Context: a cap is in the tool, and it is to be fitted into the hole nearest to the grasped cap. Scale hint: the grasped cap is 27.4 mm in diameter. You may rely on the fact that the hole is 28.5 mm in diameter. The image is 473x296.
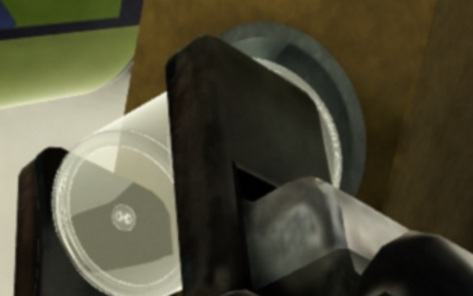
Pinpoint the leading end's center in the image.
(252, 152)

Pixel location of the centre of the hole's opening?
(265, 135)

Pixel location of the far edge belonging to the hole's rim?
(191, 155)

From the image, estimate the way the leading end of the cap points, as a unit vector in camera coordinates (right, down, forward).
[0.46, -0.16, 0.87]

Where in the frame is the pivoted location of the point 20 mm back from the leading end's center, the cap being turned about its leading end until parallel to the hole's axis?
(164, 177)

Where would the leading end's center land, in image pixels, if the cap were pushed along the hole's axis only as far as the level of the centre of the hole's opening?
(271, 147)

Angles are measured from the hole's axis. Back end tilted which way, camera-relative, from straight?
Toward the camera.

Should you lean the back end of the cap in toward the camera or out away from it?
away

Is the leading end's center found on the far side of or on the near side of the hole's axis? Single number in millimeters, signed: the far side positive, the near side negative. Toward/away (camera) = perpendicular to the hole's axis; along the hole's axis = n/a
-0.4

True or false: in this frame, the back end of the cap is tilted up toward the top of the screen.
False
